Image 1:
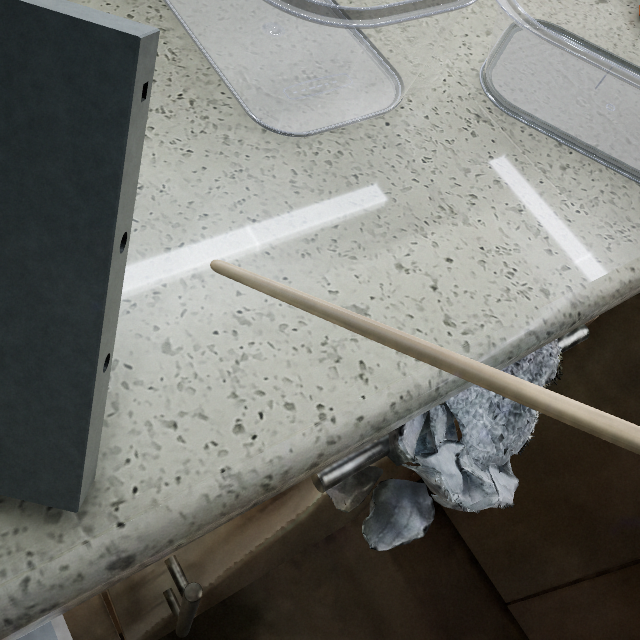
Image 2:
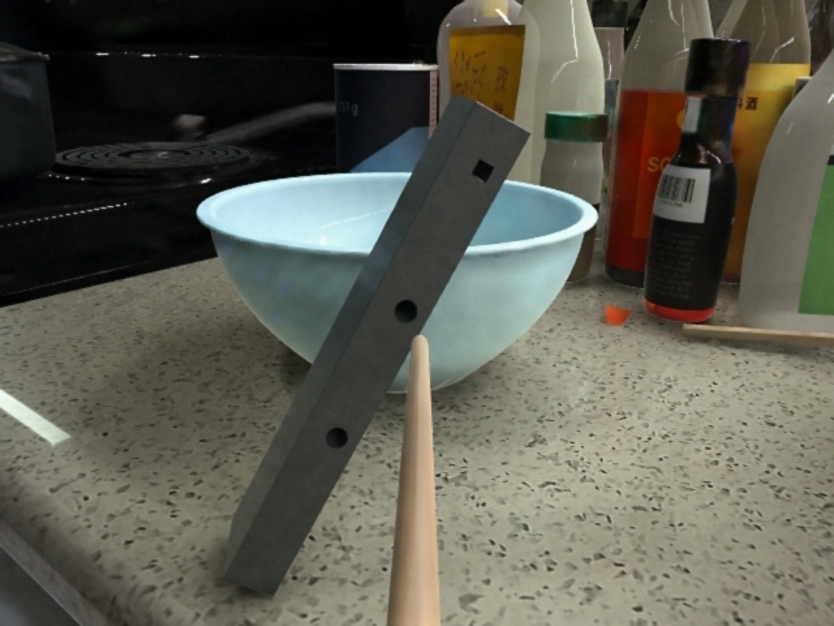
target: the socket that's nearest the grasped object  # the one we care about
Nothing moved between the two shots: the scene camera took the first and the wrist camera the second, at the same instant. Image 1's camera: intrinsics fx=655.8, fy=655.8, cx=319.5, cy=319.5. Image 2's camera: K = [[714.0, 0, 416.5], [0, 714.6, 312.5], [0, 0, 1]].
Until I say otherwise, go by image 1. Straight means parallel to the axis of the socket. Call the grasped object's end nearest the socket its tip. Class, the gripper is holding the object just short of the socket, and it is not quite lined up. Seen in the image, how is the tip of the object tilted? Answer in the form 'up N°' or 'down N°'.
up 7°
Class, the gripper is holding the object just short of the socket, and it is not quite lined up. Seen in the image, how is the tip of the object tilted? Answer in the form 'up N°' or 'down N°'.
up 7°
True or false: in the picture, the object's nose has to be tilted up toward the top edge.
False
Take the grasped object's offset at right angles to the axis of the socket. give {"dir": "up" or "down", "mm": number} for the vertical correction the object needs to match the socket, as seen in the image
{"dir": "down", "mm": 0.9}
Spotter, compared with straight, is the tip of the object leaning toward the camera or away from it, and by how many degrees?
Away from the camera, 5°
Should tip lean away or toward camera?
toward
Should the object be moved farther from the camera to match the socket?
Yes
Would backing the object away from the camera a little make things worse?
No
